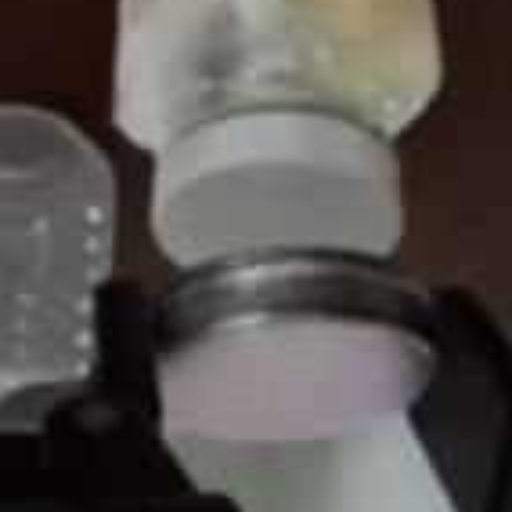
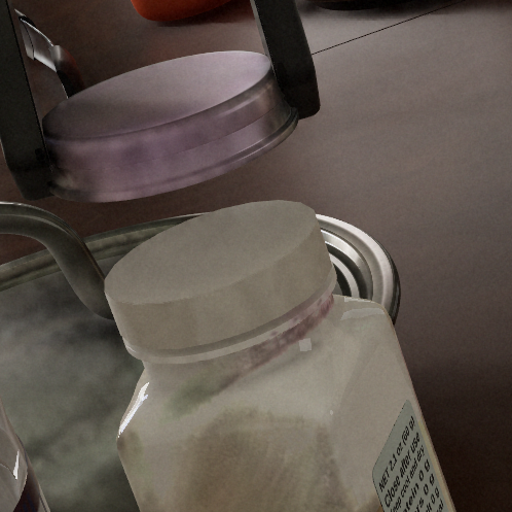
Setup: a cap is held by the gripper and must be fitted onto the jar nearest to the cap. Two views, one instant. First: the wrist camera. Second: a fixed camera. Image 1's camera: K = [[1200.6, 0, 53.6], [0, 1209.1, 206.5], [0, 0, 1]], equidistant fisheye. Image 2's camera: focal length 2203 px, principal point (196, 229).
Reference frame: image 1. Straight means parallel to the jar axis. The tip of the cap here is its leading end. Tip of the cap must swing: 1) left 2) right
2
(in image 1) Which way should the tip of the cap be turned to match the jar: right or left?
Right
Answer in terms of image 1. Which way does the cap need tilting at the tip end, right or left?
Right
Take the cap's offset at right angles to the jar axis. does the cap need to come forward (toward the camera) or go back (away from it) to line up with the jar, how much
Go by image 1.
back, 4.3 mm
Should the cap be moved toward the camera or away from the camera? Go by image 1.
away from the camera
